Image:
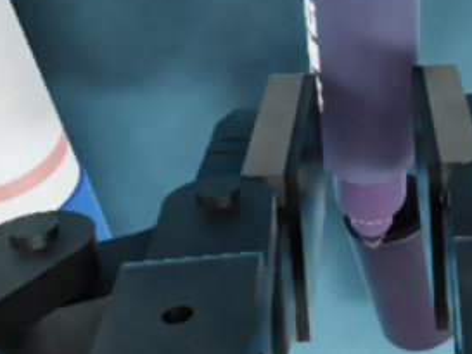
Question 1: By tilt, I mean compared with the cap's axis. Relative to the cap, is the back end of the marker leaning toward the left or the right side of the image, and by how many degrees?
Toward the right side, 10 degrees
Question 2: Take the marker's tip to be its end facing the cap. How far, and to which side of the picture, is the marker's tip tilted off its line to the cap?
10° to the left
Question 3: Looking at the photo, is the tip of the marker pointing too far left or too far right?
It's pointing too far left.
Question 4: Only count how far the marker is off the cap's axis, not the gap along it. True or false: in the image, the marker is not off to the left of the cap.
False
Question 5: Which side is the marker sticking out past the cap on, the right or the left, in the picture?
left
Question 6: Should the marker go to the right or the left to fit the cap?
It should go to the right.
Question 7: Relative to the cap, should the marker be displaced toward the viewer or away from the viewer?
Away from the viewer
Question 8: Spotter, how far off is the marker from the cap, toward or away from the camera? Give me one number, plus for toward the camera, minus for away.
+8.3 mm
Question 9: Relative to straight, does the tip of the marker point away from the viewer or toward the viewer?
away
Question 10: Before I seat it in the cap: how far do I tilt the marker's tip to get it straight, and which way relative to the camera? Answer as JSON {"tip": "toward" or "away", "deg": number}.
{"tip": "toward", "deg": 7}
